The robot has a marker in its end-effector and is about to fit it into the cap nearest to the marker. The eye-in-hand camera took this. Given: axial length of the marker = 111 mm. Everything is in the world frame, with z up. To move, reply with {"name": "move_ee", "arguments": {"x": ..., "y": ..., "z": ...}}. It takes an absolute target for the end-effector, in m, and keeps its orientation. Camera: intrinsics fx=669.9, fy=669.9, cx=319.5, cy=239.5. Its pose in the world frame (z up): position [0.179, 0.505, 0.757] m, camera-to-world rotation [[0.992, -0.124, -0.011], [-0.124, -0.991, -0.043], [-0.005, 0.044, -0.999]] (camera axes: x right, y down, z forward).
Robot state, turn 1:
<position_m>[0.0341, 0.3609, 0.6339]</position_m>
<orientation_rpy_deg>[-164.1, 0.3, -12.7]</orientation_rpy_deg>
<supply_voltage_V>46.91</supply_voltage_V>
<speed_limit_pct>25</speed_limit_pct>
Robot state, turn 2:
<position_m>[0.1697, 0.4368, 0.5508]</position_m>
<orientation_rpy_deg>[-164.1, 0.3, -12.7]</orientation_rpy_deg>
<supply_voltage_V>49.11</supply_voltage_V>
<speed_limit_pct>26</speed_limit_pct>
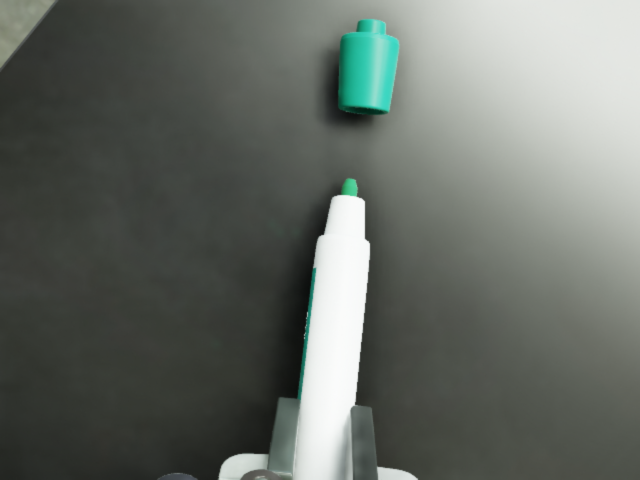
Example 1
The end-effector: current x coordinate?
0.1697 m
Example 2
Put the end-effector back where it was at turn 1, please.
{"name": "move_ee", "arguments": {"x": 0.0341, "y": 0.3609, "z": 0.6339}}
